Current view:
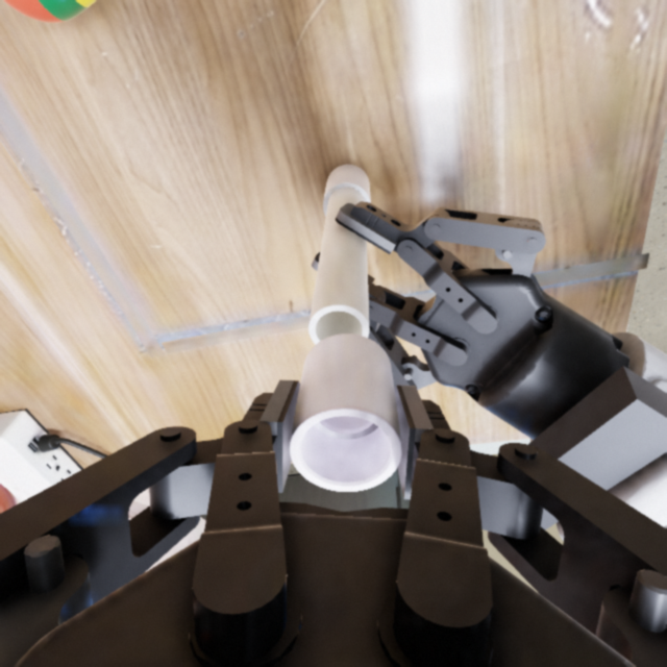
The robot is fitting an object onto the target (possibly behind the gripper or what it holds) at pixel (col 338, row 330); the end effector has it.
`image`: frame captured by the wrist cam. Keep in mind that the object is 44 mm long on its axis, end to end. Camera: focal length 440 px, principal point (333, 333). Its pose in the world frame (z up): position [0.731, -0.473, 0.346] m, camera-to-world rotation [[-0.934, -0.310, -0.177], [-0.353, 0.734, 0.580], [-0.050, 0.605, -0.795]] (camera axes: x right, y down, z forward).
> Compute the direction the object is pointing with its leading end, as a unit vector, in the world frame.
[-0.04, 0.14, -0.99]
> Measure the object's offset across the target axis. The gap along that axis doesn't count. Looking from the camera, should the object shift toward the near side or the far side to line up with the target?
Far side
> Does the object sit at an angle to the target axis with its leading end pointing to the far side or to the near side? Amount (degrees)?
8.2 deg to the far side
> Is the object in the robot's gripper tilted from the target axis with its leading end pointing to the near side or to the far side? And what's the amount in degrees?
8.2 deg to the far side
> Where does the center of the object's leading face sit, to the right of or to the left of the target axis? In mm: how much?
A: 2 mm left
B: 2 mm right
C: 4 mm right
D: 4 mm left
C
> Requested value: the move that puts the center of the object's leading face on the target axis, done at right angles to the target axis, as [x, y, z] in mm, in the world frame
[3.6, 3.2, 0.0]
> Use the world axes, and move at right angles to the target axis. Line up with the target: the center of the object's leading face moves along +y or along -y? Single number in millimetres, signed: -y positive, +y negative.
-3
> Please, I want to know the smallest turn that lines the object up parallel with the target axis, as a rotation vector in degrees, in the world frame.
[-8, -2, 0]
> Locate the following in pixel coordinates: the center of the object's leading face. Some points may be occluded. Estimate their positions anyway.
(347, 371)
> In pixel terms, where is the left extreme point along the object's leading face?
(303, 369)
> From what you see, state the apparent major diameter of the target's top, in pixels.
61
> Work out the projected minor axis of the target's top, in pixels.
48
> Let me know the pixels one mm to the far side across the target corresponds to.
1.8
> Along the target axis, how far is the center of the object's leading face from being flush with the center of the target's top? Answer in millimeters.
28 mm
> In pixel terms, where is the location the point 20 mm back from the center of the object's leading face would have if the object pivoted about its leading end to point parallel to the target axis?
(345, 409)
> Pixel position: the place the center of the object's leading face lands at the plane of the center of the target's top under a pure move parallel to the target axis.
(348, 328)
